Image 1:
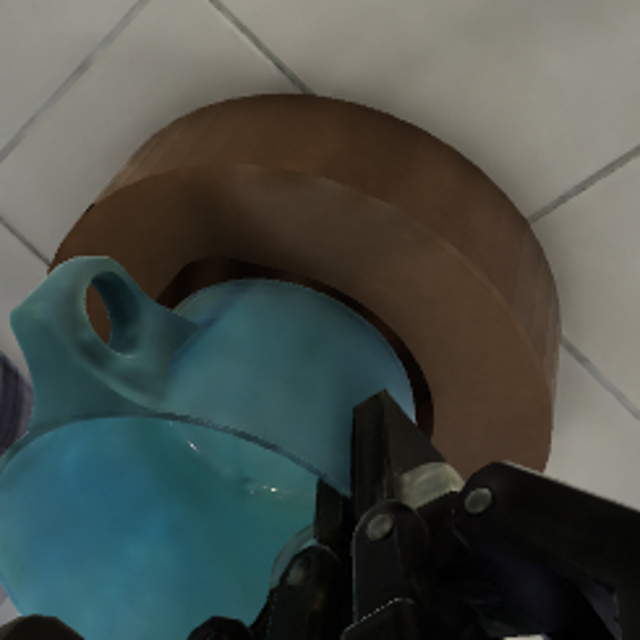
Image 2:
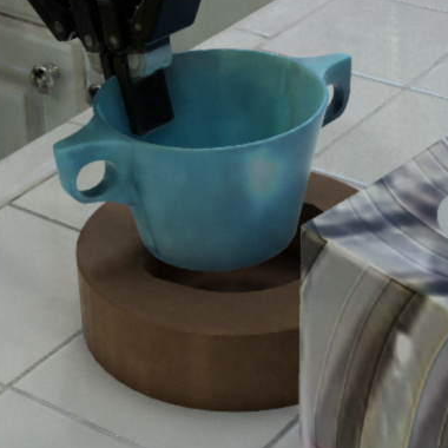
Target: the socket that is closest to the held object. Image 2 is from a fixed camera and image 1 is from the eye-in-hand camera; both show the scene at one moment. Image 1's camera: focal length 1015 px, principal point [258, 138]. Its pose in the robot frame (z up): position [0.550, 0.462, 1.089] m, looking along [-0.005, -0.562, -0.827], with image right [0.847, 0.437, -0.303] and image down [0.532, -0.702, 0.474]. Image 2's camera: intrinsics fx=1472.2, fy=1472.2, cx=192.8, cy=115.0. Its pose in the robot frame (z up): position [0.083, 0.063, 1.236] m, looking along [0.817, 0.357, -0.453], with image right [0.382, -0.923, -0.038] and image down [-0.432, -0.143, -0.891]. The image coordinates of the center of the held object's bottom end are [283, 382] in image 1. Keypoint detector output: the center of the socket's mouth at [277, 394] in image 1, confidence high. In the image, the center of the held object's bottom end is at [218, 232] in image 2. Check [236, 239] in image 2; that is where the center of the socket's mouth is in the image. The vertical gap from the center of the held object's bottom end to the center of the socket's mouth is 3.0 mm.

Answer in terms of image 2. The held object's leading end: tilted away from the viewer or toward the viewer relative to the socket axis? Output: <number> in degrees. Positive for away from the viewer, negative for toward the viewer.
-1

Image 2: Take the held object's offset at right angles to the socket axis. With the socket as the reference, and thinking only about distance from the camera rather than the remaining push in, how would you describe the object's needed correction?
Closer to the camera

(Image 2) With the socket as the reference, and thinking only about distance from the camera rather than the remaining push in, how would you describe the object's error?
Further from the camera than the target

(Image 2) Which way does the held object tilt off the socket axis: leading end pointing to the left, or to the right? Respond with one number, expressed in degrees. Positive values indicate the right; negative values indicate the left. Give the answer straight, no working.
+1

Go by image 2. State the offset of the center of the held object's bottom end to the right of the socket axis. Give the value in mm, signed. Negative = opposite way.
-8

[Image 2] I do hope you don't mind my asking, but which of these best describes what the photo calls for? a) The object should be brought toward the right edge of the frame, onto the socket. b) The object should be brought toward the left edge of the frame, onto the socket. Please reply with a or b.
a
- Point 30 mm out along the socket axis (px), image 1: [242, 479]
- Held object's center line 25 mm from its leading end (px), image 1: [254, 452]
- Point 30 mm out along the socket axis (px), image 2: [234, 179]
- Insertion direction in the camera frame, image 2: [0.04, 0.89, 0.45]
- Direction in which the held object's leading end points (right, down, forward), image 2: [0.05, 0.89, 0.44]
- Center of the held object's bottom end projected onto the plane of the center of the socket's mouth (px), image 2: [218, 238]
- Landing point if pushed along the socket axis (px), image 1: [286, 374]
